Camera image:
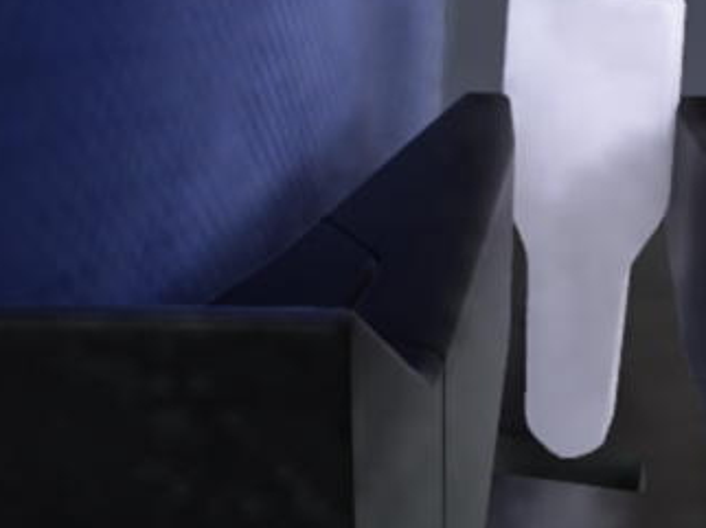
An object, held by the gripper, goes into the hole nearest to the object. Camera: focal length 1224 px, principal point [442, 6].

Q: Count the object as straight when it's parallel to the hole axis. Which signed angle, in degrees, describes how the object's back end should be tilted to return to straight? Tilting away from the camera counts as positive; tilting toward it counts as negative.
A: +2°

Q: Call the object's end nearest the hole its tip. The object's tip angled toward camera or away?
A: away

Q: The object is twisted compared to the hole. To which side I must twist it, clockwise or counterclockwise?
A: Counterclockwise

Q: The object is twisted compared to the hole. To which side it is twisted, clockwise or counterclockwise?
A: Clockwise

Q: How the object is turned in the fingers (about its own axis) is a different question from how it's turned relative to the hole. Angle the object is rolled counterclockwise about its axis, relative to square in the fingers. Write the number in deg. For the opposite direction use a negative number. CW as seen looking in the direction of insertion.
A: -19

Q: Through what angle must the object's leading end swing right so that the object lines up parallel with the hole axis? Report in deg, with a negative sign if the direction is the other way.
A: -1

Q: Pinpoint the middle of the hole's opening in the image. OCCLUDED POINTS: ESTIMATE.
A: [561, 462]

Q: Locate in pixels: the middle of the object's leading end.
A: [567, 445]

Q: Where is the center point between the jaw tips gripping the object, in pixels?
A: [569, 150]

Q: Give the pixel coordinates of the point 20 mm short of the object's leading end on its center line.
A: [578, 276]

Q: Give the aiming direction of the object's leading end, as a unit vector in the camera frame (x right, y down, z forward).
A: [-0.01, 0.93, 0.38]

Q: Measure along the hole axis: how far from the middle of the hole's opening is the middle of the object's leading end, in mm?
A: 2.2 mm

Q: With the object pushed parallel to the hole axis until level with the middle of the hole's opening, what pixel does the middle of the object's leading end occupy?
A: [566, 463]
